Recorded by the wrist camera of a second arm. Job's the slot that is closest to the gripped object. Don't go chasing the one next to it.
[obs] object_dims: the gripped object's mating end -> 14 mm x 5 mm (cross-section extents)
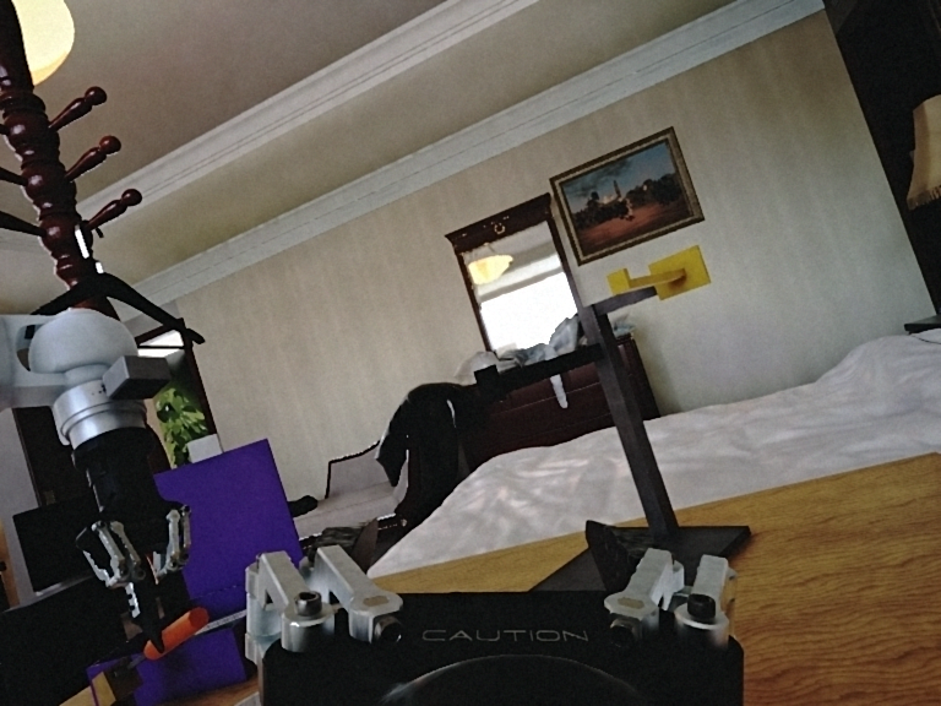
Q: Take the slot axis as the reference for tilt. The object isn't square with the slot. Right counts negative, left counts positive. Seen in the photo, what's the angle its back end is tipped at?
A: -2.1°

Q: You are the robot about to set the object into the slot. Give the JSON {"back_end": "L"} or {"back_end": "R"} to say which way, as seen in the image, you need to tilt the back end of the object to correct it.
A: {"back_end": "L"}

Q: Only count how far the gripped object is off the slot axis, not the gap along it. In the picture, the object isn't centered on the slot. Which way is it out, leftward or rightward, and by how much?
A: Rightward, 1.7 mm

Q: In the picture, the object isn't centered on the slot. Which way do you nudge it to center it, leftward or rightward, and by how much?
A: Leftward, 1.7 mm

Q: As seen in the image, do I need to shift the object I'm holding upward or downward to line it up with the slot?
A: upward
